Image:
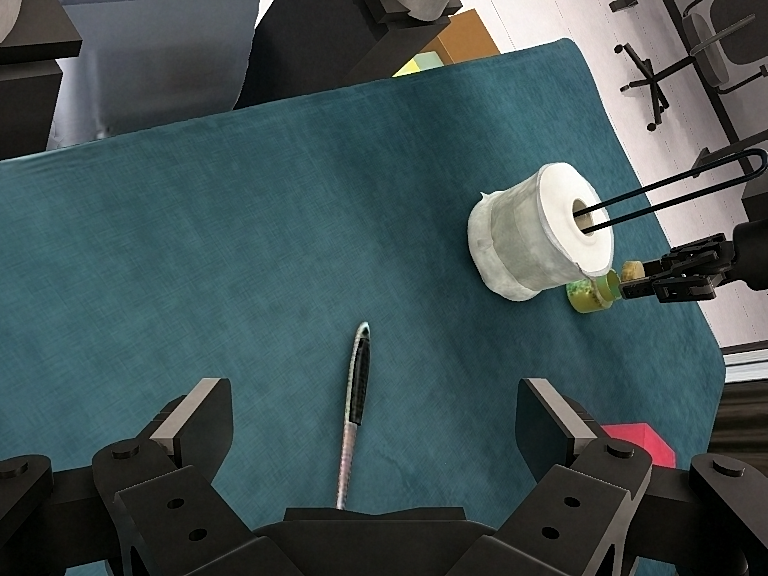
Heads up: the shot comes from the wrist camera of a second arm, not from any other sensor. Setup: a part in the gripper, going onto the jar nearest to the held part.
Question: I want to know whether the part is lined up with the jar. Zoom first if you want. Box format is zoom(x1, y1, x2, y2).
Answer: zoom(570, 230, 670, 330)
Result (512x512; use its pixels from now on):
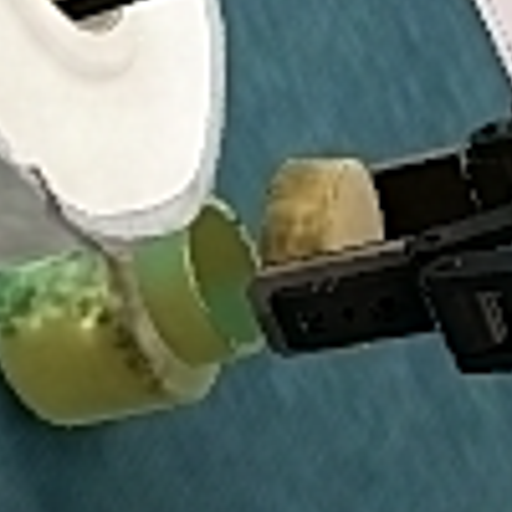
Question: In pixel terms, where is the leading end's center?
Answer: [292, 256]
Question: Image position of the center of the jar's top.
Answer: [227, 274]
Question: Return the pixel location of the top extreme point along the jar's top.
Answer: [200, 194]
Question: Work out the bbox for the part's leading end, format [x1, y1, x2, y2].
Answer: [262, 162, 322, 350]
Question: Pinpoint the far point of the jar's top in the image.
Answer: [261, 265]
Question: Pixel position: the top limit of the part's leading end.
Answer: [287, 162]
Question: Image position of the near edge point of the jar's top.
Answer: [191, 284]
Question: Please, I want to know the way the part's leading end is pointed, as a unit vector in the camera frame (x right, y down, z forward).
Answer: [-0.73, 0.03, 0.68]
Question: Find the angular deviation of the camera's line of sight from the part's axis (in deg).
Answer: 73.7°
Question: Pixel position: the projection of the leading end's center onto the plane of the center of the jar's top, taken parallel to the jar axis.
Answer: [226, 275]
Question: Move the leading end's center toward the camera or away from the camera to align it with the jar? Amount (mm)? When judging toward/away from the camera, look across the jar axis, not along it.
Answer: Unclear from this view: probably between 5.0 mm toward and 8.0 mm away. A closer look or another angle would help.
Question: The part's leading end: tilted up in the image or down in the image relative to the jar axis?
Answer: up
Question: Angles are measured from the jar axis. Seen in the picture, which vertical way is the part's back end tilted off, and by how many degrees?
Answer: Down, 14.2°
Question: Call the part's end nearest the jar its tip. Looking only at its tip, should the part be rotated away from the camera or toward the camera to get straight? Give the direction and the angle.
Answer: Away from the camera, 5.2°
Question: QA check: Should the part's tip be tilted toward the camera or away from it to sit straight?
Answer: The tip should be tilted 5.2° away from the camera.
